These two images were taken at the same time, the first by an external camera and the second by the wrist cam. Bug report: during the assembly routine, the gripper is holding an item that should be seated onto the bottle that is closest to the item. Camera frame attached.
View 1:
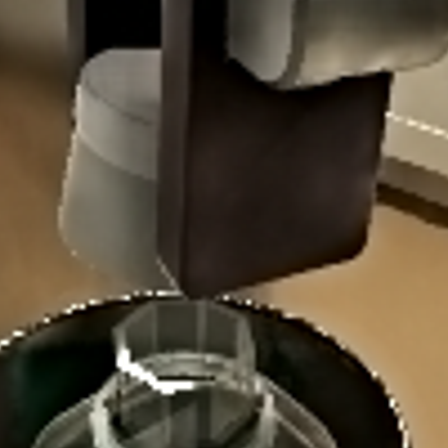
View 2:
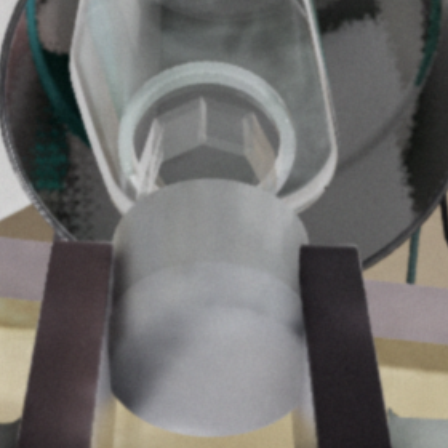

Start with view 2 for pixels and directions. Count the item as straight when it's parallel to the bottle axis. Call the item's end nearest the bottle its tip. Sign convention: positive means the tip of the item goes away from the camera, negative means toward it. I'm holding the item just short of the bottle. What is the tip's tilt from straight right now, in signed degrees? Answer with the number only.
-12
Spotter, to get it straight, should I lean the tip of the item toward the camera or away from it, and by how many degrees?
Away from the camera, 12°
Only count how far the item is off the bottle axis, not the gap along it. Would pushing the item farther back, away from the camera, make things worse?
No
